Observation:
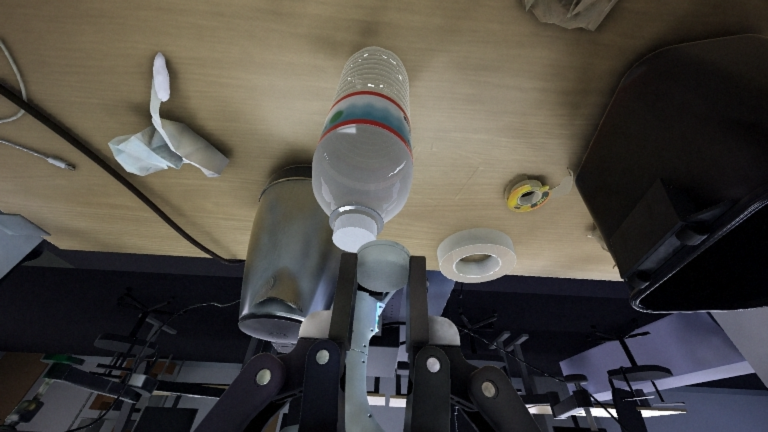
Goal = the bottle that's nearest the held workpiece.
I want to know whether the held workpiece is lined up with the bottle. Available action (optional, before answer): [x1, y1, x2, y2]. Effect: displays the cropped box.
[310, 200, 460, 350]
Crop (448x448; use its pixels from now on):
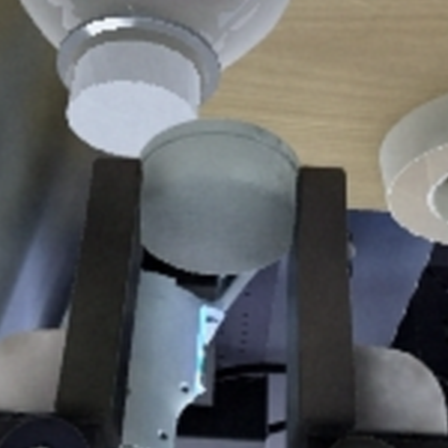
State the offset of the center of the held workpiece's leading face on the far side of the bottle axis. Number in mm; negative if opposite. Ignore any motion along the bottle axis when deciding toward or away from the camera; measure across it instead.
3.8
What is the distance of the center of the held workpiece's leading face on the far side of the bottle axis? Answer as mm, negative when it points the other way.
3.8
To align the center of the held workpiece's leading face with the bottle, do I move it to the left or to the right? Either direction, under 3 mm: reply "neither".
left
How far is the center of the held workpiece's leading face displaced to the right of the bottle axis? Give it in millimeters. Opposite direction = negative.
15.5
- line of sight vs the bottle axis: 55°
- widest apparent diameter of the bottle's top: 129 px
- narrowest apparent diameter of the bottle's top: 74 px
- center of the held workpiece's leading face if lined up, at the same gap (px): (127, 155)
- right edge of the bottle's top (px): (197, 127)
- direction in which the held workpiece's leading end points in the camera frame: [0.04, -0.66, 0.75]
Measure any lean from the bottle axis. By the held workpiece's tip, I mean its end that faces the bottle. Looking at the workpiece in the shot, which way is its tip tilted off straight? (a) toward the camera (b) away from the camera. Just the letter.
b
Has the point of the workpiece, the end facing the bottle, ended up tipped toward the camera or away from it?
Away from it
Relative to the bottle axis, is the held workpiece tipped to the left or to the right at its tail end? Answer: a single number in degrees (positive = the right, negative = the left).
-1
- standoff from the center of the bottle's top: 6.7 mm
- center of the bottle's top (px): (132, 121)
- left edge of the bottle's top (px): (66, 116)
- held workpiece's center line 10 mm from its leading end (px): (216, 223)
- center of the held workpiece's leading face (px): (219, 174)
